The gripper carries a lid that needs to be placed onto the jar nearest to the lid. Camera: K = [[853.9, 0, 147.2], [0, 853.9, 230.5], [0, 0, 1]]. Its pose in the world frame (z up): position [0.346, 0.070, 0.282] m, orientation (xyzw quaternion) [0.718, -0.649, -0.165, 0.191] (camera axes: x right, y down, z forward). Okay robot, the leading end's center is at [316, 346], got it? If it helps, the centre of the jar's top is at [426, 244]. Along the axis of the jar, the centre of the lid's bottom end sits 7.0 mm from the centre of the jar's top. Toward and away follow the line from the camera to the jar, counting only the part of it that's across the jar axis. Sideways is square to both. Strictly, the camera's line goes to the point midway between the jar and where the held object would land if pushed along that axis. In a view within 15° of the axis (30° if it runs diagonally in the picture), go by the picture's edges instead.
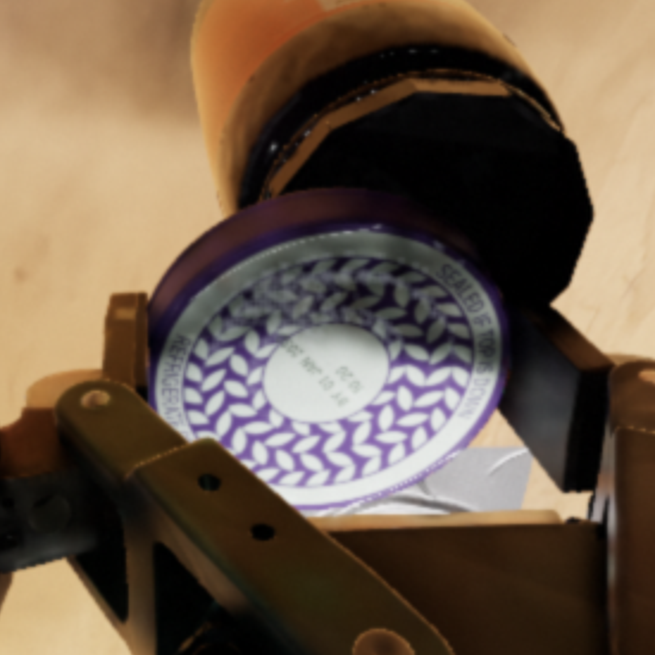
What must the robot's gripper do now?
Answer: Move the lid 26 mm right and 7 mm toward the camera. Then slide it straight on.

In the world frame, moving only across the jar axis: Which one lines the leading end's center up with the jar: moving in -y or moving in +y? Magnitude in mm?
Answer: 18 mm -y

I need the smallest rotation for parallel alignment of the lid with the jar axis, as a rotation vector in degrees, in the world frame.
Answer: [-1, 0, 0]

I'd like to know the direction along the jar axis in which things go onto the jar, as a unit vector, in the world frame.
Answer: [0.00, 0.00, -1.00]

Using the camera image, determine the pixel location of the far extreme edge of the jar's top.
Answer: [470, 360]

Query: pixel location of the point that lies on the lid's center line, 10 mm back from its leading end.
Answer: [328, 380]

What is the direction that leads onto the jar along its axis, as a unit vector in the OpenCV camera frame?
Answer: [-0.01, -0.49, 0.87]

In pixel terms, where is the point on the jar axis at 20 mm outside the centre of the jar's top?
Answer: [462, 305]

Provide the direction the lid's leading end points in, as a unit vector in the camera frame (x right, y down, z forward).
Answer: [-0.03, -0.49, 0.87]

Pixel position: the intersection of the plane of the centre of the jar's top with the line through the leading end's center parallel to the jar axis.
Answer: [310, 324]

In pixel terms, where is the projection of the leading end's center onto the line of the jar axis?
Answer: [437, 263]
